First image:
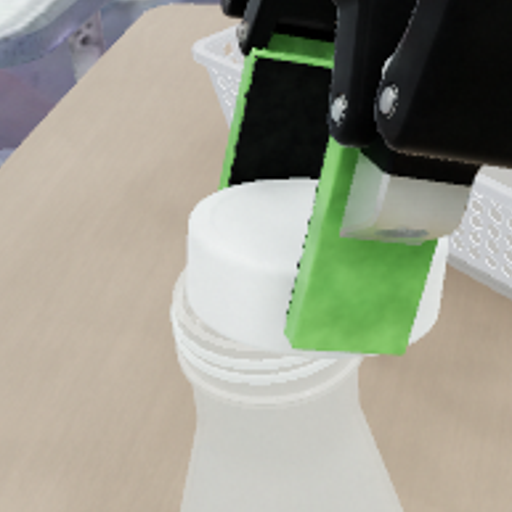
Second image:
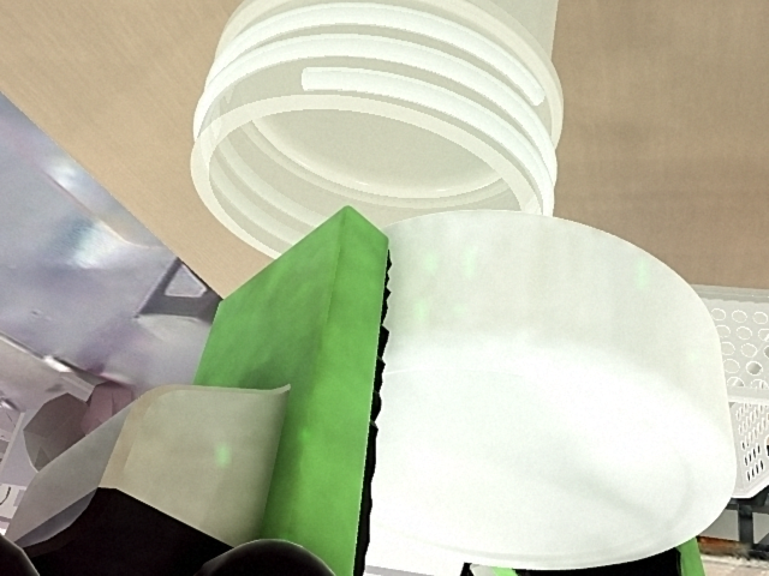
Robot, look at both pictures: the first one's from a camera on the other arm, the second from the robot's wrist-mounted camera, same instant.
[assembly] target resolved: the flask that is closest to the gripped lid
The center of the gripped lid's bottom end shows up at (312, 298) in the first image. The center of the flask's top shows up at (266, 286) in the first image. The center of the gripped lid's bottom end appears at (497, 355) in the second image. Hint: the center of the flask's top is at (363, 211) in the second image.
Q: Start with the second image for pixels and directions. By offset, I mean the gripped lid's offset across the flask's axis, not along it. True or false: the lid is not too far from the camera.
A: False

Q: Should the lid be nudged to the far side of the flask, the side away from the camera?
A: No

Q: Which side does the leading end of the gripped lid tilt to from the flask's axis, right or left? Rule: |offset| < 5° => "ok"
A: ok

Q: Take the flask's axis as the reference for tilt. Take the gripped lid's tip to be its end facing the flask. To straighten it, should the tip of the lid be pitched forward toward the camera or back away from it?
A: The tip should be pitched forward toward the camera.

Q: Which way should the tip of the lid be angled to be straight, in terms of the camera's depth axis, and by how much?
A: Toward the camera, 15.0°

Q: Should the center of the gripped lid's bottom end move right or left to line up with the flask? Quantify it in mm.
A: Left, 20.4 mm
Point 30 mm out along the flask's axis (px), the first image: (256, 182)
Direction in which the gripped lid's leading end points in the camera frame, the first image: [-0.06, 0.88, 0.47]
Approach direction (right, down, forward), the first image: [0.06, 0.75, 0.65]
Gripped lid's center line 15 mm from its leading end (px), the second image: (487, 455)
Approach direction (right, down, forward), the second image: [0.17, -0.89, 0.42]
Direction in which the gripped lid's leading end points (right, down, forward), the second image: [0.18, -0.75, 0.64]
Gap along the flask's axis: 12.3 mm
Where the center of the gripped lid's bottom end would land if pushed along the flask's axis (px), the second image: (507, 274)
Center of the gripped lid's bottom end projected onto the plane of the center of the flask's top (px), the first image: (315, 340)

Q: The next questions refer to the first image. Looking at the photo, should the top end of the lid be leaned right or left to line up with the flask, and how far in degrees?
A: Left, 7.9°

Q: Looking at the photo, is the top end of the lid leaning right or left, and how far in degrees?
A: Right, 7.9°

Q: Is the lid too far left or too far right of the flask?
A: right

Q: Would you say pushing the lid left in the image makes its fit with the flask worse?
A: No
